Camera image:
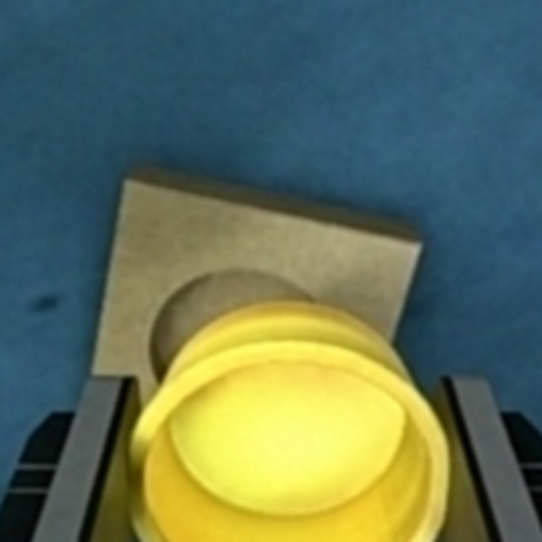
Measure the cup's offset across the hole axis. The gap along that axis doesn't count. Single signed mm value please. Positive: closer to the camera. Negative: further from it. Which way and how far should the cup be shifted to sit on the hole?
-26.5
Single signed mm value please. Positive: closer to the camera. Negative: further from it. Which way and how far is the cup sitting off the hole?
26.5
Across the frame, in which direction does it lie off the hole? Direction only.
right
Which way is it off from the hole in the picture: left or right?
Right
